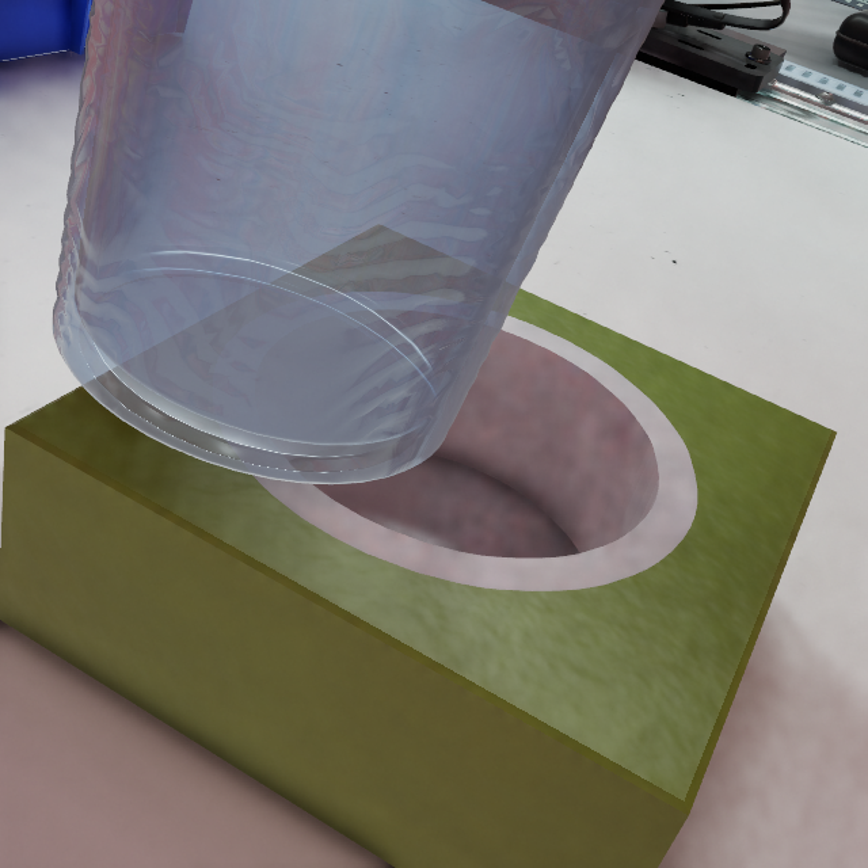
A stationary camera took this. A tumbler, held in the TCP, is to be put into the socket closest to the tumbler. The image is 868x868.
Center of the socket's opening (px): x=461, y=417
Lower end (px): x=258, y=366
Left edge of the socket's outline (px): x=258, y=366
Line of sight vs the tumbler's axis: 61°
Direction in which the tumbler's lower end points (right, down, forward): [-0.33, 0.81, 0.48]
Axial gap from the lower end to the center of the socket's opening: 0.48 cm
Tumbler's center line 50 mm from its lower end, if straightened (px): x=311, y=76
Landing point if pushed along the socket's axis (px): x=254, y=389

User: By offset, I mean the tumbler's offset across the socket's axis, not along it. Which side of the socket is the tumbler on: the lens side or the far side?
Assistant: the lens side

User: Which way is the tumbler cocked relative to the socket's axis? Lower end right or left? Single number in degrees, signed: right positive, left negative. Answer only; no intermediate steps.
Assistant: -5

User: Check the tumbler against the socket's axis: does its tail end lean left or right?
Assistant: Right

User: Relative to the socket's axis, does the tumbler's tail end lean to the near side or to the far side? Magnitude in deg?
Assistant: Far side, 4°
